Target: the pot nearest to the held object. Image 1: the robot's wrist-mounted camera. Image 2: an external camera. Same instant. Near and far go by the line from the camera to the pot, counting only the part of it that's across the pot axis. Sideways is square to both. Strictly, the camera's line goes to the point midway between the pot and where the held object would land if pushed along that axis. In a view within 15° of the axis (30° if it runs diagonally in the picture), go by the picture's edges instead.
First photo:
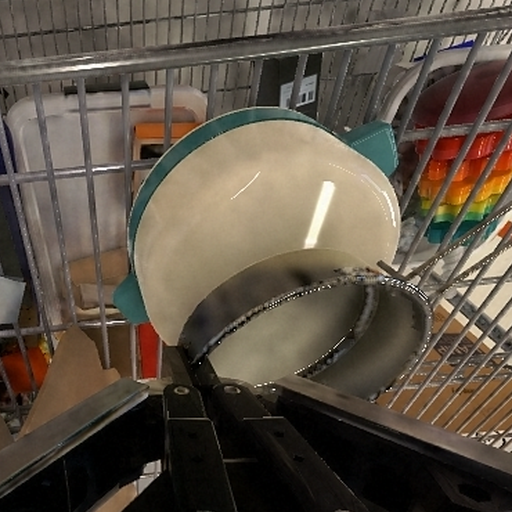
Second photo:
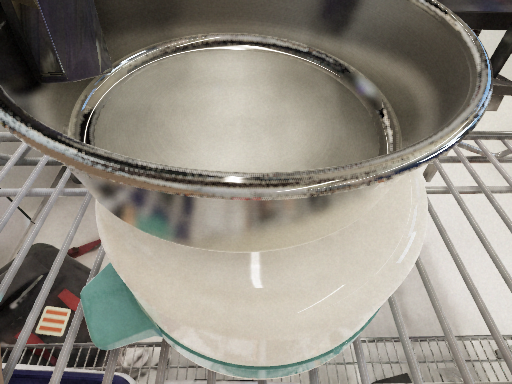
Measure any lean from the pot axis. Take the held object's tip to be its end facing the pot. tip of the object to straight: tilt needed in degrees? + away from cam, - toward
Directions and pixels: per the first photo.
+3°
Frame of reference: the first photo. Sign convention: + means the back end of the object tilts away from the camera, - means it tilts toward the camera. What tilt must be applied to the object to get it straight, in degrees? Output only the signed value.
-3
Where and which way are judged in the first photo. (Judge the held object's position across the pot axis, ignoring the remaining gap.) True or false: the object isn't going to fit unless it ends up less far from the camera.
True
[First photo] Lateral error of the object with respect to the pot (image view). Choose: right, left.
Left
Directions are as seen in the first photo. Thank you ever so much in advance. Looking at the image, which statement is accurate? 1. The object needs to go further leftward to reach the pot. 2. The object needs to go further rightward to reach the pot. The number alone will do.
2
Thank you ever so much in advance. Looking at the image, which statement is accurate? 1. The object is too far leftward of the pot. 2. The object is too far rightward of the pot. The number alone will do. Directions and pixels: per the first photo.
1
